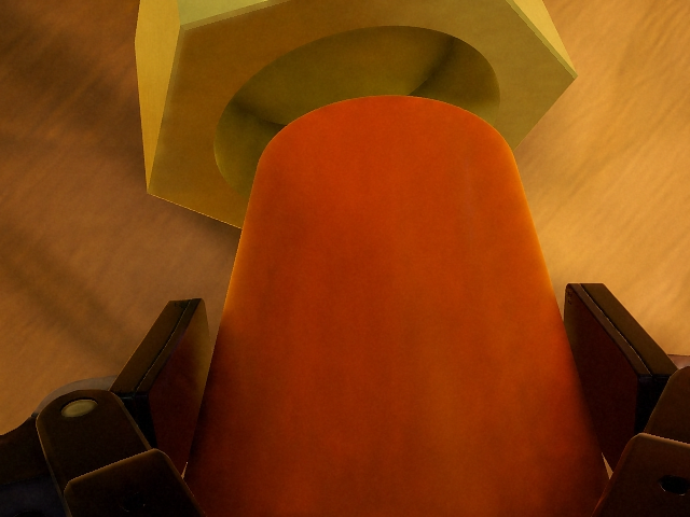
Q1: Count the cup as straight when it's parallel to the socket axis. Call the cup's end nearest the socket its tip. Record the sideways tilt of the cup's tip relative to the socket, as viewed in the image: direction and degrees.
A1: Right, 11.9°
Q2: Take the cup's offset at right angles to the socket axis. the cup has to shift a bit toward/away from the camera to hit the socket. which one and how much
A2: away, 4.4 mm
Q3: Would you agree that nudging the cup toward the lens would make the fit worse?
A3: Yes
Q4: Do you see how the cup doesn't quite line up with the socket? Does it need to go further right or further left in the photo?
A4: It needs to go further left.
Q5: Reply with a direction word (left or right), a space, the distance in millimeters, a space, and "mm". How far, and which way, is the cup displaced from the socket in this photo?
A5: right 3.7 mm
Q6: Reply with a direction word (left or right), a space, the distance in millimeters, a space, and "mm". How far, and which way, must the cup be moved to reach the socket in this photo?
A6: left 3.7 mm
